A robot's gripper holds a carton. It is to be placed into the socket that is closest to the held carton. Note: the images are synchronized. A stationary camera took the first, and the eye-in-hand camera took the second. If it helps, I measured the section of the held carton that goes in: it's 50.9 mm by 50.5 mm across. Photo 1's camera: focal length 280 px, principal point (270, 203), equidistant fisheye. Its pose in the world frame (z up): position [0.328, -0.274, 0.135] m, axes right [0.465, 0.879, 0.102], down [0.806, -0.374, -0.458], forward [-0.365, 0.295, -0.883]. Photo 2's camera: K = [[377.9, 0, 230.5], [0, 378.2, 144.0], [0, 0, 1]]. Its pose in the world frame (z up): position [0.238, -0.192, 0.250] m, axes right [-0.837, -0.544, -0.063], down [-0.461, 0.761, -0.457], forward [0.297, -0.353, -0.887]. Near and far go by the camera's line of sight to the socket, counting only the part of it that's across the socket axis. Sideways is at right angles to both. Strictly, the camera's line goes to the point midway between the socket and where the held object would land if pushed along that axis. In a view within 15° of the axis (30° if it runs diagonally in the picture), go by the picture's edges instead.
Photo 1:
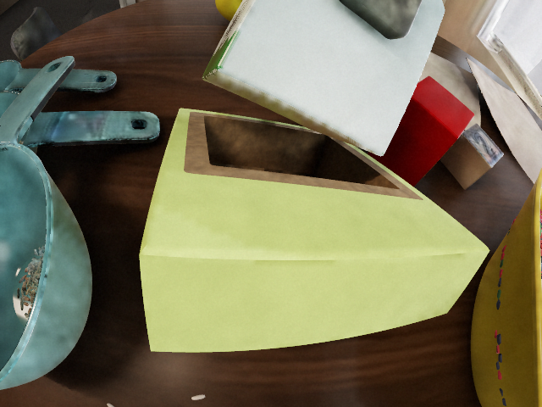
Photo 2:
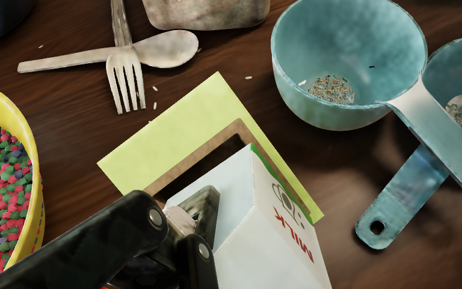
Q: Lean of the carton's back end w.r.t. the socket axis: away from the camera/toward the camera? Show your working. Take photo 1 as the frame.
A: If it were straight, the carton would be seen about 83° from end-on
It's seen about 94° from end-on
Its back end leans 94 - 83 = 11° away from the camera, so its leading end points toward the camera
Final answer: Away
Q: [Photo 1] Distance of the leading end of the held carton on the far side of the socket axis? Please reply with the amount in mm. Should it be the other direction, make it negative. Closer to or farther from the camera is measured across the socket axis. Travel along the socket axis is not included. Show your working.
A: Photo 1: leading end at (279, 109), socket at (289, 144)
Photo 2: leading end at (239, 209), socket at (226, 205)
Let g be the gap along the axis, d the offset away from photo 1's camera, and s the offset to the right in photo 1
s ≈ -5.7 mm
In photo 1 it looks 10.1 mm out along the axis: 0.97 g + 0.24 d + 0.01 s = 10.1
In photo 2 it looks 3.8 mm out along the axis: 0.29 g + 0.96 d = 3.8
Solving: g = 10.3 mm, d = 0.9 mm
Final answer: 0.9
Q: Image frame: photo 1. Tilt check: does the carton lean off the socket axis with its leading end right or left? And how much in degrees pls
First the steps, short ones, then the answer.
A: Leading end at (279, 109)
30 mm back along its center line: (317, 30)
If it were straight, that would be at (301, 19)
The difference has a component of 18.5 px right
At about 3.19 px/mm, that's 18.5 / 3.19 = 5.8 mm
Its back end leans asin(5.8 / 30) = 11° that way, so its leading end points left
Final answer: 11° left
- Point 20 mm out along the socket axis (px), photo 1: (304, 84)
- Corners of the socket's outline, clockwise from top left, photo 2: (151, 197), (237, 131), (298, 212), (215, 275)
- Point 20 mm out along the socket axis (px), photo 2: (230, 217)
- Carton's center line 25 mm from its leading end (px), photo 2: (239, 240)
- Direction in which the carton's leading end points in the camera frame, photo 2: [0.02, -0.37, 0.93]
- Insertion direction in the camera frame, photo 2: [-0.10, -0.12, 0.99]
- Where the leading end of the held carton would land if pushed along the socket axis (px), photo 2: (237, 203)
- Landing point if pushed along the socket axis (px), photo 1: (272, 139)
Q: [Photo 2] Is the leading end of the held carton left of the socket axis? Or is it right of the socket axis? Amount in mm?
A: 5.6 mm right
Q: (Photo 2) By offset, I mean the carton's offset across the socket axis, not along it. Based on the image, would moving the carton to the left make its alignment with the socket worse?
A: No
